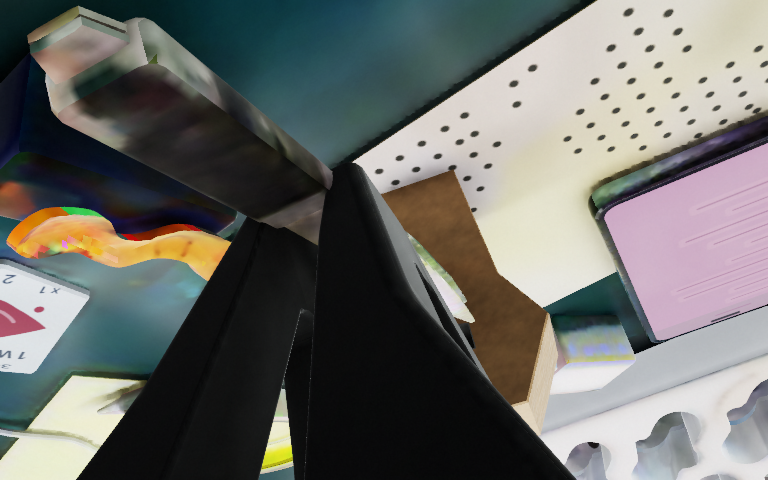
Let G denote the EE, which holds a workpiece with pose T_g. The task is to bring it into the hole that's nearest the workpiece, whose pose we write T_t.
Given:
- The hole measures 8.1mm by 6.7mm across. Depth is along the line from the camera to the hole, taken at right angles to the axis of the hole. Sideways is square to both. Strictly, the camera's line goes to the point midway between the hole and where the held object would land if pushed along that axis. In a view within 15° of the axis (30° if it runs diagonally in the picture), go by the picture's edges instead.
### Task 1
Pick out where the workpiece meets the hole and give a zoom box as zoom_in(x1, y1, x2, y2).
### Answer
zoom_in(400, 190, 570, 360)
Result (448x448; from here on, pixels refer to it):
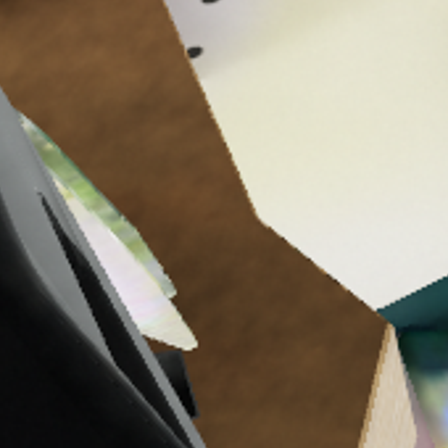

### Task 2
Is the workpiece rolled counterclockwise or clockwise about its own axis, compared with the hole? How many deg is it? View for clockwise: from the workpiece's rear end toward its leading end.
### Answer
Counterclockwise, 4 degrees

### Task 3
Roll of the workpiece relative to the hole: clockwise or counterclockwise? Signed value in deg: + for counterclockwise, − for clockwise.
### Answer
4
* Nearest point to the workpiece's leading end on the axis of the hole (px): (137, 359)
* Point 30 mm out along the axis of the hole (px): (89, 268)

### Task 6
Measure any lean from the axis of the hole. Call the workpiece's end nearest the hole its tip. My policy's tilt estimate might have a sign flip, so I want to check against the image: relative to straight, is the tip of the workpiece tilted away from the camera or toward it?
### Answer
The tip is tilted away from the camera.

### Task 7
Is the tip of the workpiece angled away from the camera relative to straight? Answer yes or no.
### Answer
yes

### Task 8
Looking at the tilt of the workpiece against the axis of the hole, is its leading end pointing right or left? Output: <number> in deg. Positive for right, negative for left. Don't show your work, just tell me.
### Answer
7
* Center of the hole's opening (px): (156, 393)
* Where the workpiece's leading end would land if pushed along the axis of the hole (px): (196, 354)
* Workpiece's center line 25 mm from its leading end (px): (124, 280)

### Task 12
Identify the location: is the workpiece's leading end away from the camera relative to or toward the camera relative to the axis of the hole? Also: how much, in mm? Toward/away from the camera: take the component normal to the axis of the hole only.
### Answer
Away, 1.9 mm

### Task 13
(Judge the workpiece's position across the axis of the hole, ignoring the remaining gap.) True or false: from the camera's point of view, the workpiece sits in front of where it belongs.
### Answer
False
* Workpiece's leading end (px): (180, 318)

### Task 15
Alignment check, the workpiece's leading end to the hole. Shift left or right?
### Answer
Left

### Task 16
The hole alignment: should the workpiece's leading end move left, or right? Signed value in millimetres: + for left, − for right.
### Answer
5.5
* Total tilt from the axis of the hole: 16 degrees
